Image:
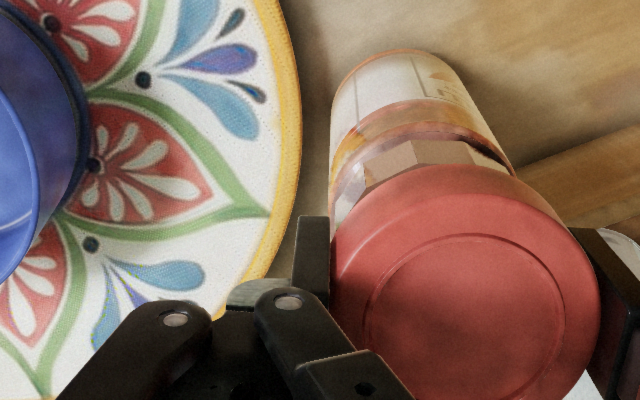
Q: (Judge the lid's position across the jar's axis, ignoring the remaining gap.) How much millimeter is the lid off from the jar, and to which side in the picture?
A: 0.7 mm to the right
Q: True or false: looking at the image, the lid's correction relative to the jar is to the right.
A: False
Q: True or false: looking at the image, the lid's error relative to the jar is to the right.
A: True
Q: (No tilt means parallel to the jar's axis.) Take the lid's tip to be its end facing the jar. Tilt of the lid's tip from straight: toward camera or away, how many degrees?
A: Away, 6°
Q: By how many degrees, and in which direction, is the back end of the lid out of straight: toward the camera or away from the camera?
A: 6°, toward the camera
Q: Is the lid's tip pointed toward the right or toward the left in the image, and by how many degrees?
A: Toward the left, 2°
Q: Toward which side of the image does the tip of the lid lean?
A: Left
